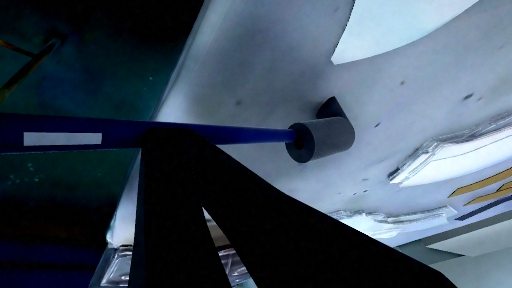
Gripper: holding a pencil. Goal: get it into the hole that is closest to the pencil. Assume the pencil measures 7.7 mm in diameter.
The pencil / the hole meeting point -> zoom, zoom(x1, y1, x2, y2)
zoom(240, 80, 340, 180)
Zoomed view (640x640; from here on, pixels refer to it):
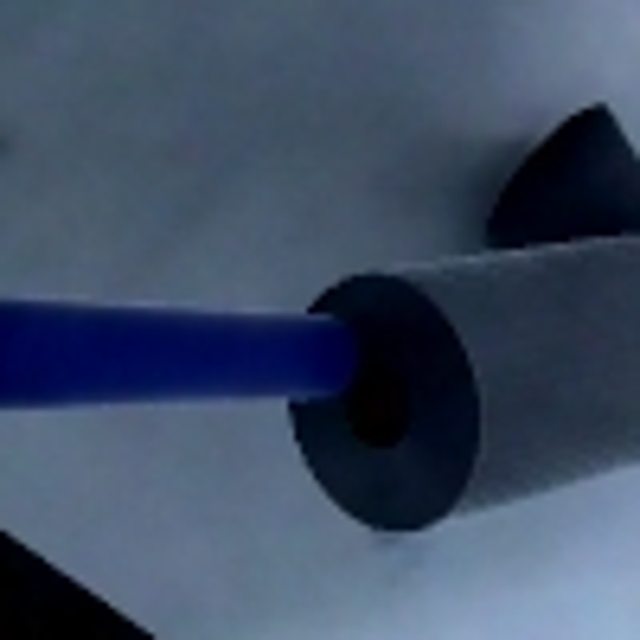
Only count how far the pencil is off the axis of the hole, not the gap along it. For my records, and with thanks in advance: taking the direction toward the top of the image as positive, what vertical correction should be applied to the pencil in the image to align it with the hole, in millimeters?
-5.2 mm
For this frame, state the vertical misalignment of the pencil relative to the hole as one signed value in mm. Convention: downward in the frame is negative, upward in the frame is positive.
+5.2 mm
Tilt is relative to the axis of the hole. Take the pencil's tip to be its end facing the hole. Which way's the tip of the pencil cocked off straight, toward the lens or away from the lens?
Away
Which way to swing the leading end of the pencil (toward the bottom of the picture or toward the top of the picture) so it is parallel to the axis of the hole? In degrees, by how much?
5° up
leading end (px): (331, 356)
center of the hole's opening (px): (376, 404)
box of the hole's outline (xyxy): [344, 360, 410, 448]
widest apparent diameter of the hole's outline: 90 px
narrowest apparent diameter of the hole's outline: 64 px
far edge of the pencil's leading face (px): (298, 362)
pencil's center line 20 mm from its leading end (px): (209, 355)
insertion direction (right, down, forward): [0.81, -0.15, 0.56]
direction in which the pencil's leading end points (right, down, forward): [0.62, -0.03, 0.79]
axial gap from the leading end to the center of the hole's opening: 5.0 mm
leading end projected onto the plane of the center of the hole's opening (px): (369, 349)
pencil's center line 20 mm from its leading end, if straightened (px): (158, 388)
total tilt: 19°
